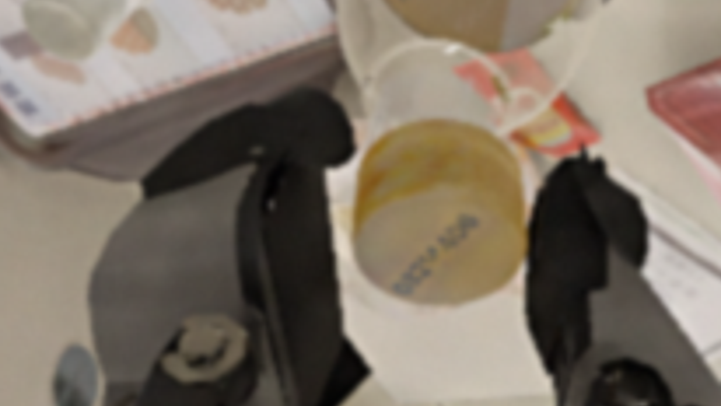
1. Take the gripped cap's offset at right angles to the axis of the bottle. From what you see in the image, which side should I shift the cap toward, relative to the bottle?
The left

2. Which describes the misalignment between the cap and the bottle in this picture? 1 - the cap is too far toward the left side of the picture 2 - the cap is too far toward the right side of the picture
2

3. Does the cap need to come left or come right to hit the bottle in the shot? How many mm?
Left, 3.6 mm

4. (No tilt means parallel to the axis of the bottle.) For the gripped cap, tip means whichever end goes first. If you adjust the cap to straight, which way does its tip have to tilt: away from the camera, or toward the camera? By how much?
Toward the camera, 3 degrees

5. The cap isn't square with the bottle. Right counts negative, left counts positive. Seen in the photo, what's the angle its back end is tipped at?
-9°
